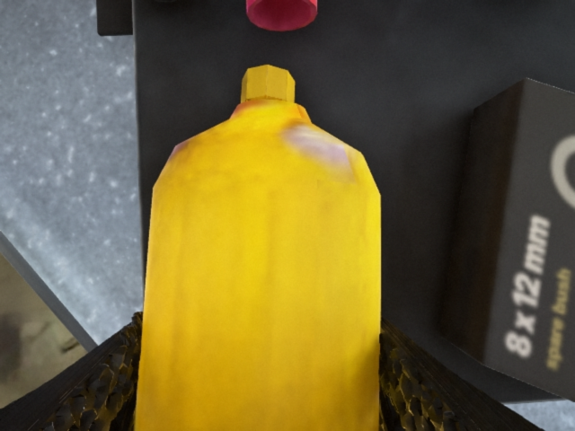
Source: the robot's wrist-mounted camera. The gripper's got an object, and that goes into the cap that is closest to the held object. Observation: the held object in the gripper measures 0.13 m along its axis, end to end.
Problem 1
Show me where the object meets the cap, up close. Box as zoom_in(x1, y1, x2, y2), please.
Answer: zoom_in(100, 0, 410, 310)
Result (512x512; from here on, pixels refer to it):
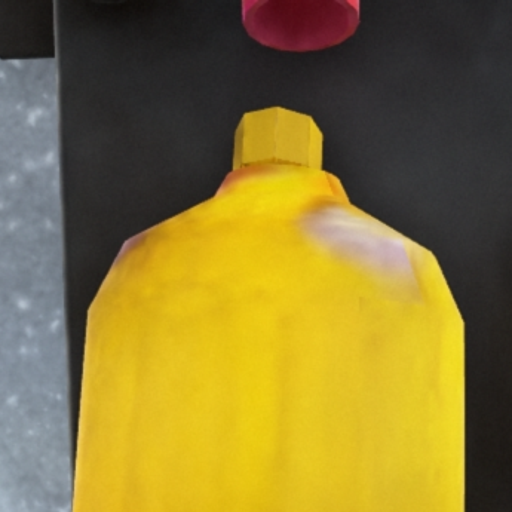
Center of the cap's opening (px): [301, 22]
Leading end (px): [278, 133]
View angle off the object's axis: 59°
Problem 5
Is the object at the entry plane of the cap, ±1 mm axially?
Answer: No
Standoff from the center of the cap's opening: 17.7 mm
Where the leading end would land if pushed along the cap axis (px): [278, 30]
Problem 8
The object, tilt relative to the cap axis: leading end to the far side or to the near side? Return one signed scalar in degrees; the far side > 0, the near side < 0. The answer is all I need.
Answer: 12
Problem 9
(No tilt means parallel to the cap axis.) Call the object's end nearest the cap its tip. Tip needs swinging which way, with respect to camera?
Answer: Toward the camera.
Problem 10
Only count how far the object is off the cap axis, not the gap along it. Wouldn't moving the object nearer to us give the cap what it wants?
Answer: Yes
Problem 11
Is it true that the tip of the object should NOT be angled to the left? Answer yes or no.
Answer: no
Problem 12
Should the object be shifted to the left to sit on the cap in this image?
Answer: No
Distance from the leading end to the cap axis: 4.7 mm
